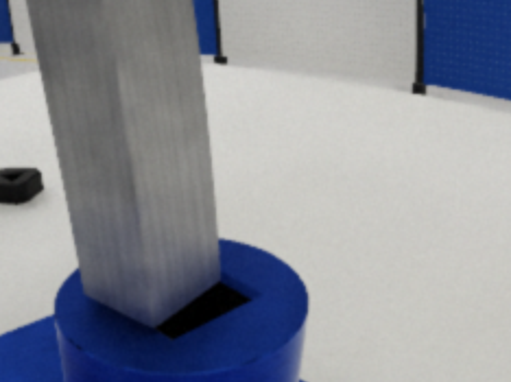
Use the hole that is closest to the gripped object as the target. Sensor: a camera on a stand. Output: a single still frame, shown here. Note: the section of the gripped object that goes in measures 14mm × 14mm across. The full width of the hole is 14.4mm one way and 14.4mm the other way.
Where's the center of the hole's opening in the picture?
(181, 292)

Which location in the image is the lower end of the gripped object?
(152, 289)

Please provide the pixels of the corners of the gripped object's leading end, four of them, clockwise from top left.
(82, 296), (151, 254), (223, 281), (154, 332)

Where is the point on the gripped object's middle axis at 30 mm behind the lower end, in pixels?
(121, 74)

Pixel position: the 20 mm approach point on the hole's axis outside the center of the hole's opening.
(175, 156)

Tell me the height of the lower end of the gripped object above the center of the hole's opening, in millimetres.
1 mm

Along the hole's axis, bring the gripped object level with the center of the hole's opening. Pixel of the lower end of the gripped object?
(153, 296)

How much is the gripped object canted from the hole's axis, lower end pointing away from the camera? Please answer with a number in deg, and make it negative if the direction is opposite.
1

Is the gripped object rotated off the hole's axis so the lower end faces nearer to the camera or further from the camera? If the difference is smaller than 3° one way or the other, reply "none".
none

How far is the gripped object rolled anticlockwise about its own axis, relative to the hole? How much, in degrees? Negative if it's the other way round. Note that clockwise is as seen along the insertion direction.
9

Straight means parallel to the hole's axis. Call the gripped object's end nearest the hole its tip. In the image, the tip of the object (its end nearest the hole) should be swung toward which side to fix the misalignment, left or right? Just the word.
left

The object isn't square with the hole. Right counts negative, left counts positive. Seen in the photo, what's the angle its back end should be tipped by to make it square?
-4°

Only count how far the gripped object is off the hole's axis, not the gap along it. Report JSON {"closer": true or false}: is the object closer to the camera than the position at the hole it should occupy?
{"closer": true}

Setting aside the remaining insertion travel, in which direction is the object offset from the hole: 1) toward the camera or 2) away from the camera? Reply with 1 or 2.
1

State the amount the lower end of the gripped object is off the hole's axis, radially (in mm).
4 mm
